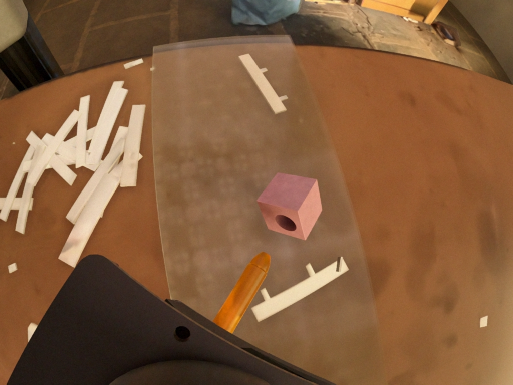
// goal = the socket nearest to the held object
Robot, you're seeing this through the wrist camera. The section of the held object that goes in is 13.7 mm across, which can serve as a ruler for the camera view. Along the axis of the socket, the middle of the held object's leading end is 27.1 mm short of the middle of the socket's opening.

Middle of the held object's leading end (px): (266, 254)
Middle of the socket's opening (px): (285, 223)
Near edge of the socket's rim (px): (288, 217)
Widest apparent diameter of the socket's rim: 24 px
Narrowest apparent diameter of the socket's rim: 12 px
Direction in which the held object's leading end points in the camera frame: [0.49, -0.75, 0.45]
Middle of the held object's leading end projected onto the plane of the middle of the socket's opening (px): (286, 223)
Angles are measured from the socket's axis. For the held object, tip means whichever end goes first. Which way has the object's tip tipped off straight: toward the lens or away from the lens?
Toward the lens, by 5°.
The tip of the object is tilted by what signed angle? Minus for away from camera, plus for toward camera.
+5°
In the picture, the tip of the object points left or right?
left
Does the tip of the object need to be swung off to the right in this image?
Yes.
